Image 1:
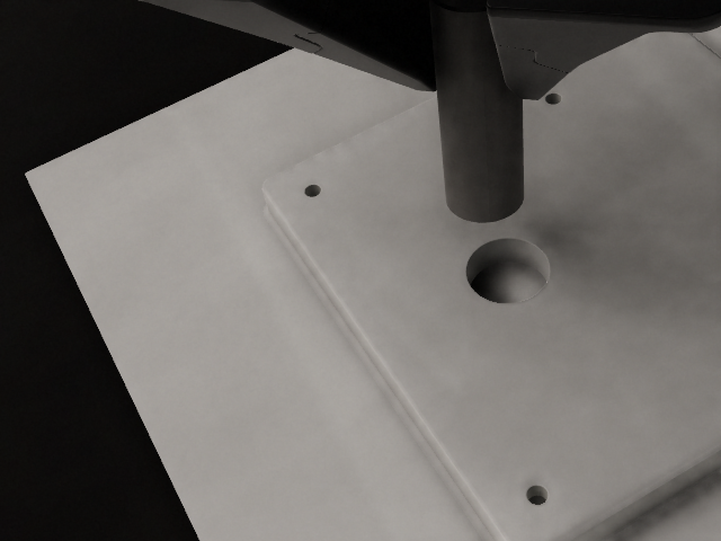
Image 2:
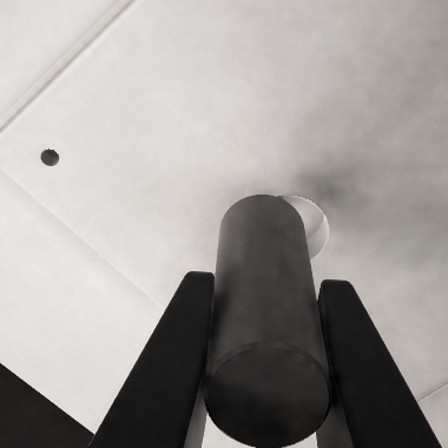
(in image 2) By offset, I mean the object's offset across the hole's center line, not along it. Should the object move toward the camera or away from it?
away
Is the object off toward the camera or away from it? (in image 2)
toward
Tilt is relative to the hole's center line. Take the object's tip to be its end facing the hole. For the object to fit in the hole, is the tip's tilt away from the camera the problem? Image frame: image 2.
Yes
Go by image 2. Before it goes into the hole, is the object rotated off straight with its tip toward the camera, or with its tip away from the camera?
It's rotated with its tip away from the camera.
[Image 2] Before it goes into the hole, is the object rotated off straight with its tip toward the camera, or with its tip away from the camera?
It's rotated with its tip away from the camera.
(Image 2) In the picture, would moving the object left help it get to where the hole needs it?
No
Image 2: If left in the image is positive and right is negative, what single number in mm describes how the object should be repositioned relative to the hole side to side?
-4.9 mm
